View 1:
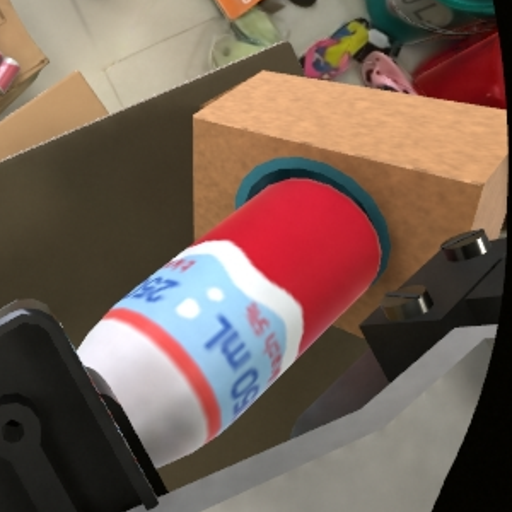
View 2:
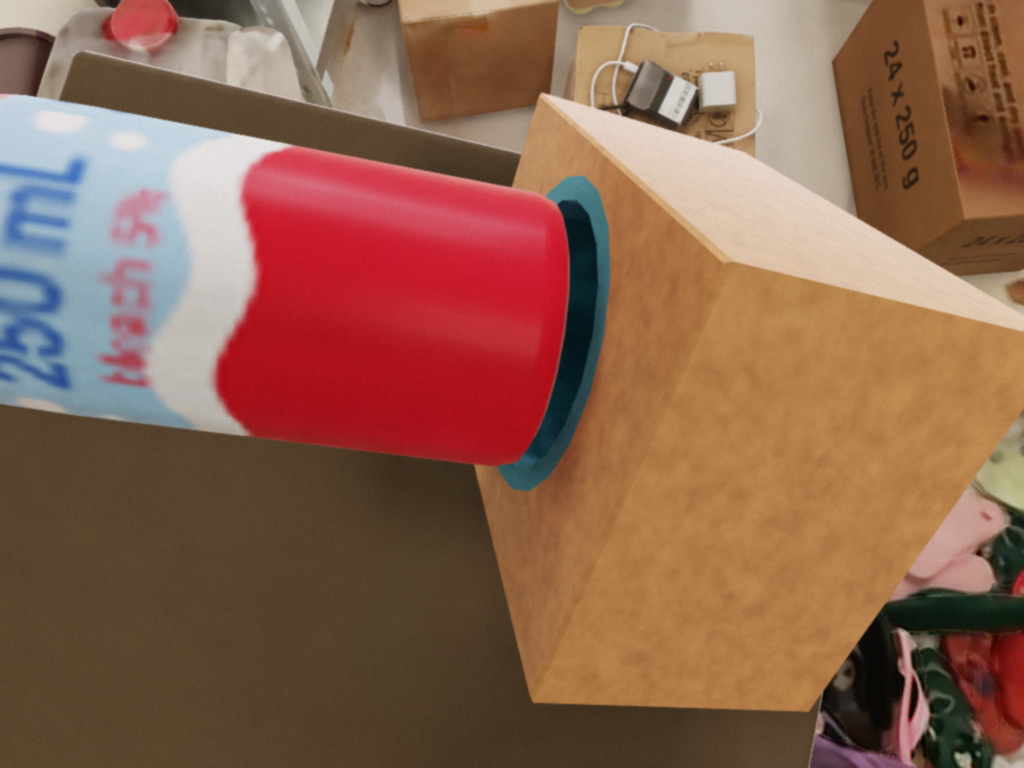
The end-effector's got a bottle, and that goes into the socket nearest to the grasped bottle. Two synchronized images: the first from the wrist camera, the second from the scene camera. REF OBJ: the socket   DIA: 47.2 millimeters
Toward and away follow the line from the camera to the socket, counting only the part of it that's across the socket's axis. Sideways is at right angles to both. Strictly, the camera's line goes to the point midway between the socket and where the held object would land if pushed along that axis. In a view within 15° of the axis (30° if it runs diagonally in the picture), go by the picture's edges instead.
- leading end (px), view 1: (318, 233)
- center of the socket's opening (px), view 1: (305, 229)
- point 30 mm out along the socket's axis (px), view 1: (260, 272)
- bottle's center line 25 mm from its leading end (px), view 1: (274, 271)
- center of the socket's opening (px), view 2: (539, 333)
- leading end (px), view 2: (536, 335)
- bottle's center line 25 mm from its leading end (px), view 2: (388, 311)
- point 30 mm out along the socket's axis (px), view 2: (370, 301)
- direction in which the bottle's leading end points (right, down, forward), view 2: [0.97, 0.14, 0.19]
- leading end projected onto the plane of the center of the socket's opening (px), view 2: (550, 337)
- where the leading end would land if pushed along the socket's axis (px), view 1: (322, 229)

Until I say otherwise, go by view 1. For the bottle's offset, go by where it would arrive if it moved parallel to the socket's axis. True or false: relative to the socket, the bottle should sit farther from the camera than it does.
True

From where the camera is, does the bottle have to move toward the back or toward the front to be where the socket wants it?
back

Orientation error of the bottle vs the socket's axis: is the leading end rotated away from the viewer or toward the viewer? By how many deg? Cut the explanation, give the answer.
6° toward

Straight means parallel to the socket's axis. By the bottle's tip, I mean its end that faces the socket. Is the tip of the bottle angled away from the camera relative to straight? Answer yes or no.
no

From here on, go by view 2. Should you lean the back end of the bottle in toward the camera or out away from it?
toward

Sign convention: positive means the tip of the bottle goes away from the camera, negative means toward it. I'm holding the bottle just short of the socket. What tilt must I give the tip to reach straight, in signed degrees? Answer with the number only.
7

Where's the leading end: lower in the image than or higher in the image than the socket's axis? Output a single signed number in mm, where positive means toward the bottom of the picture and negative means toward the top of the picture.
0
